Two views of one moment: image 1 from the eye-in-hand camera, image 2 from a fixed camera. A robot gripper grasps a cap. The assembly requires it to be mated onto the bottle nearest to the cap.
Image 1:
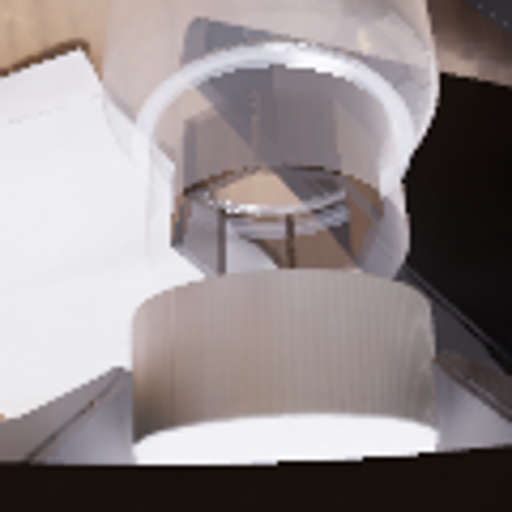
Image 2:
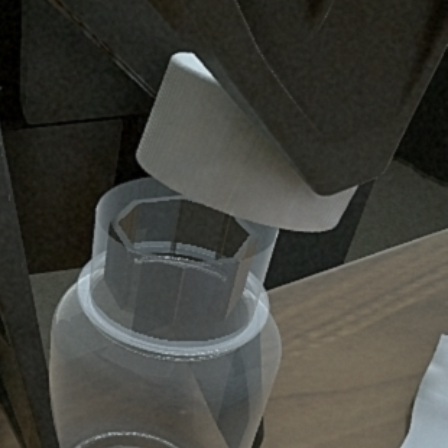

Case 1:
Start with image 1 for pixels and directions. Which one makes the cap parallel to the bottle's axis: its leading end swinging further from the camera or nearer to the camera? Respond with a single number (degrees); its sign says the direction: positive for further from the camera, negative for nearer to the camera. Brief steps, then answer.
Leading end at [280, 321]
10 mm back along its center line: [284, 396]
If it were straight, that would be at [283, 387]
The difference has a component of 11.5 px further from the camera
At about 4.25 px/mm, that's 11.5 / 4.25 = 2.7 mm
Its back end leans asin(2.7 / 10) = 16° that way, so its leading end points nearer to the camera
Final answer: 16
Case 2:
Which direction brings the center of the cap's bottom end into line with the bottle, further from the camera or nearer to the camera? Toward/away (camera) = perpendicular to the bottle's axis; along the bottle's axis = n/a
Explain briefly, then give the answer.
Image 1: leading end at [280, 321], bottle at [275, 233]
Image 2: leading end at [234, 185], bottle at [182, 228]
Let g be the gap along the axis, d the offset away from image 1's camera, and s the offset to the right in image 1
s ≈ 0.2 mm
In image 1 it looks 11.3 mm out along the axis: 0.78 g + 0.63 d = 11.3
In image 2 it looks 7.4 mm across the axis (right is positive): 0.75 d - 0.66 s = 7.4
Solving: g = 6.4 mm, d = 10.0 mm
Final answer: nearer
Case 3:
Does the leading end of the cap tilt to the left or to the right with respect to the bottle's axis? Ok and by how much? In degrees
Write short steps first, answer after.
Leading end at [280, 321]
10 mm back along its center line: [284, 396]
If it were straight, that would be at [283, 387]
The difference has a component of 0.6 px to the right
At about 8.42 px/mm, that's 0.6 / 8.42 = 0.1 mm
Its back end leans asin(0.1 / 10) = 1° that way, so its leading end points to the left
Final answer: 1° left
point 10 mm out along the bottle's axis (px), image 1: [278, 297]
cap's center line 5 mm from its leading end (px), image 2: [245, 158]
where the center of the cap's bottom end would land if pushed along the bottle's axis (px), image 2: [226, 216]
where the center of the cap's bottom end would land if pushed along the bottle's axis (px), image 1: [279, 281]
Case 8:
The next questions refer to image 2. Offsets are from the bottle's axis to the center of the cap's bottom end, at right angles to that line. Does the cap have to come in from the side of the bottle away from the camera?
Yes
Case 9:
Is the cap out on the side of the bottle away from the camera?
Yes
